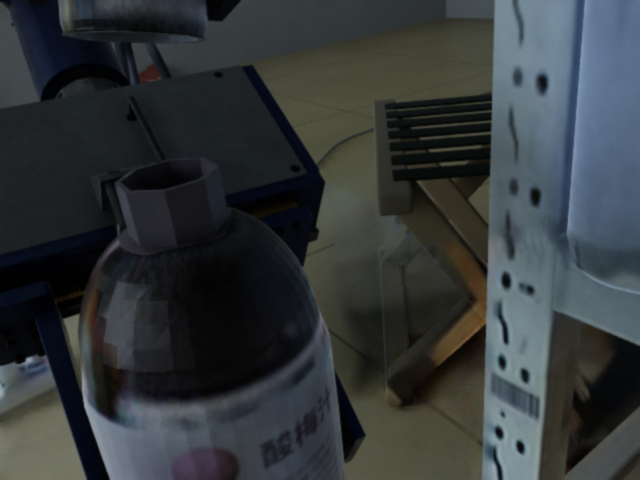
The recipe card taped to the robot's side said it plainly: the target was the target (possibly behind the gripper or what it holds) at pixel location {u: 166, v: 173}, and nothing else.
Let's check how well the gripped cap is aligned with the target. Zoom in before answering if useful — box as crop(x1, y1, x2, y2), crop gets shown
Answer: crop(0, 0, 330, 330)
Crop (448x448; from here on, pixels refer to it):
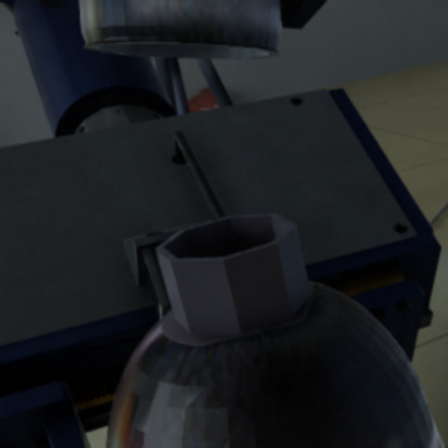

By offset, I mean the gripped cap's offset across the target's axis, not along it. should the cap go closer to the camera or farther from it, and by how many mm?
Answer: farther from the camera, 3 mm

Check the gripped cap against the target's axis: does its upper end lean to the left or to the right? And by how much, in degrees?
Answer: 10° right

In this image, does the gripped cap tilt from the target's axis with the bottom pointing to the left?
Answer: yes

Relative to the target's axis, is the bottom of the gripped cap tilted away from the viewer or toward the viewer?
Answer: toward

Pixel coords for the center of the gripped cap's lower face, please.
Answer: (185, 51)

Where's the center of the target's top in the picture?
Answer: (226, 235)

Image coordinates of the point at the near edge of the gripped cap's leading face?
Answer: (186, 43)

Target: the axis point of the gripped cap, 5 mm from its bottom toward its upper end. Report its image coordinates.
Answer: (183, 20)

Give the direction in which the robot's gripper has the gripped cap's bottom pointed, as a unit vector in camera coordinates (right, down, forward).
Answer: [-0.01, 0.97, 0.24]

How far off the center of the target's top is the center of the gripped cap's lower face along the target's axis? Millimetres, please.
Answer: 34 mm

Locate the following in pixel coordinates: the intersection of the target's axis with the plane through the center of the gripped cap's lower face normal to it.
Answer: (183, 50)
